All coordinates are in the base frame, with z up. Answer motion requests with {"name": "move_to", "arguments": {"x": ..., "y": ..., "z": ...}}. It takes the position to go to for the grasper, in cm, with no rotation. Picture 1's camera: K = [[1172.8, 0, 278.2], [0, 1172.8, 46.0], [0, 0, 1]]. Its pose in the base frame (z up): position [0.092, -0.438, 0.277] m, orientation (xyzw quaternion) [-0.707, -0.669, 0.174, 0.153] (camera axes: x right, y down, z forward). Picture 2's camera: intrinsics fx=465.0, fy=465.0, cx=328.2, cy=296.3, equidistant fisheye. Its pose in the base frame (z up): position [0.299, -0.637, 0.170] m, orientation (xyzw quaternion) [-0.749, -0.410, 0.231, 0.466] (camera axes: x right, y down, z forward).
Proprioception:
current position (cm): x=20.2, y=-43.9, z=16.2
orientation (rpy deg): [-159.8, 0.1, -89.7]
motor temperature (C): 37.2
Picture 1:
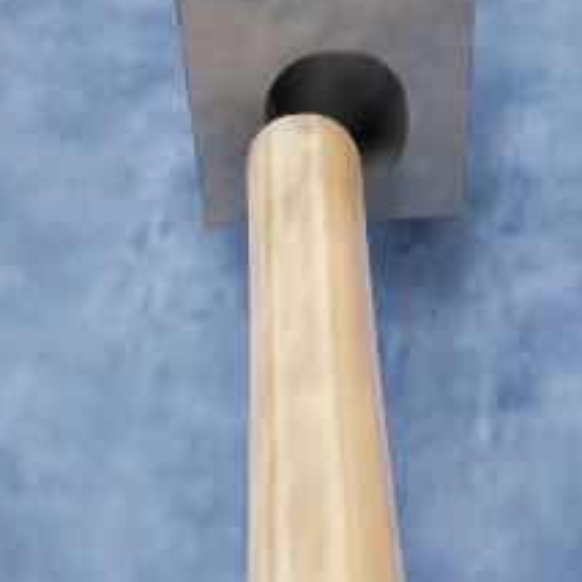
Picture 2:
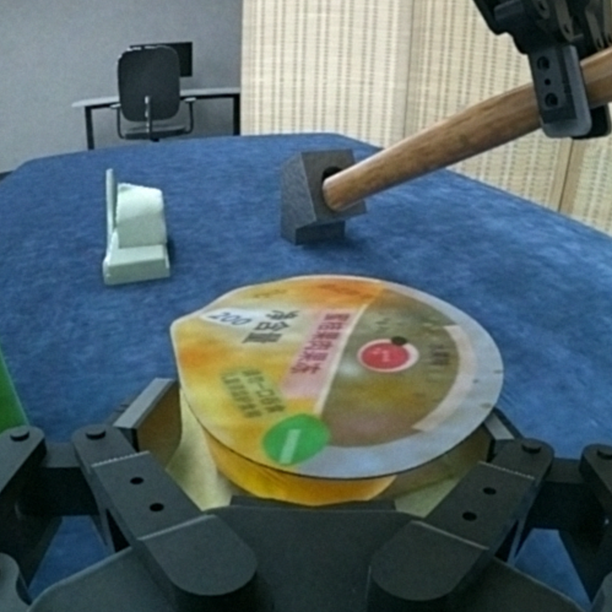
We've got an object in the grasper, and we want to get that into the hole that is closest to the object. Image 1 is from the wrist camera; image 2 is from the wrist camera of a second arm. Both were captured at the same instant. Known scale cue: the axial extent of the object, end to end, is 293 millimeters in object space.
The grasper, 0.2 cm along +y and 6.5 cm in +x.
{"name": "move_to", "arguments": {"x": 26.7, "y": -43.7, "z": 16.2}}
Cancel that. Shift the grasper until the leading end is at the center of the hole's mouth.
{"name": "move_to", "arguments": {"x": 19.6, "y": -43.3, "z": 16.7}}
